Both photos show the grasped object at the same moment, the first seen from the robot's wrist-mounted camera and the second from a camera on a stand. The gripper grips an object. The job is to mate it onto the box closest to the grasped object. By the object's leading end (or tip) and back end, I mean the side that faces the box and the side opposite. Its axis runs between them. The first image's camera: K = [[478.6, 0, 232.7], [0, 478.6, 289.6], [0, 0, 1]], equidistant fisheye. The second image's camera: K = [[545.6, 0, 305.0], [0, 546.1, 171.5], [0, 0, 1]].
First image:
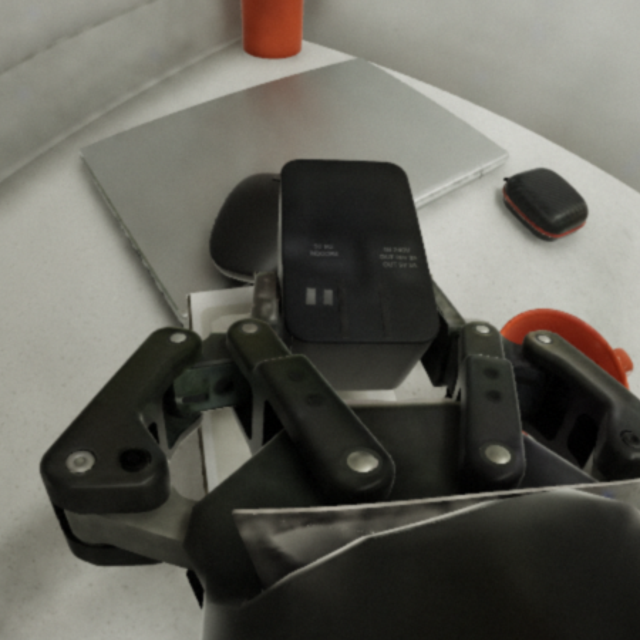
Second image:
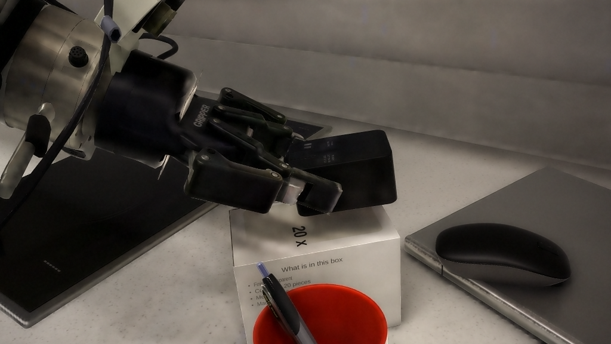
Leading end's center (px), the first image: (338, 300)
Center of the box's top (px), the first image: (298, 406)
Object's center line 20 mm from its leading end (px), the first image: (346, 272)
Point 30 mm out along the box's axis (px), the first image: (304, 373)
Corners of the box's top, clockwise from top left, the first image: (185, 292), (356, 272), (435, 538), (211, 580)
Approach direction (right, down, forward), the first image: [0.04, 0.60, 0.80]
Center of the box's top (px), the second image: (308, 222)
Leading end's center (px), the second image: (345, 194)
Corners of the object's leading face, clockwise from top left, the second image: (298, 187), (389, 172), (398, 203), (297, 218)
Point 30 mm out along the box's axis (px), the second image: (305, 190)
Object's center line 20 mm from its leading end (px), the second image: (341, 172)
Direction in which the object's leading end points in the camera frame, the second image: [0.18, 0.87, 0.46]
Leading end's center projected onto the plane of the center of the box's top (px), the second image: (347, 229)
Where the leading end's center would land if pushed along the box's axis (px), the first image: (328, 342)

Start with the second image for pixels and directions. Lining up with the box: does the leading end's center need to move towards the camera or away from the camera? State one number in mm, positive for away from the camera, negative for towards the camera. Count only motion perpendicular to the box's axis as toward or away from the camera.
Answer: 14

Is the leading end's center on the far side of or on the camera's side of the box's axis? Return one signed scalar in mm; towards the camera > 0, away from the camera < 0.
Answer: 14

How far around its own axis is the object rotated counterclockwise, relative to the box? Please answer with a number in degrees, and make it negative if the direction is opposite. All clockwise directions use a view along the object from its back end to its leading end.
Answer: -10

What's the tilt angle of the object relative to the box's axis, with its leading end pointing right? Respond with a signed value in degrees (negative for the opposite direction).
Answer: 5
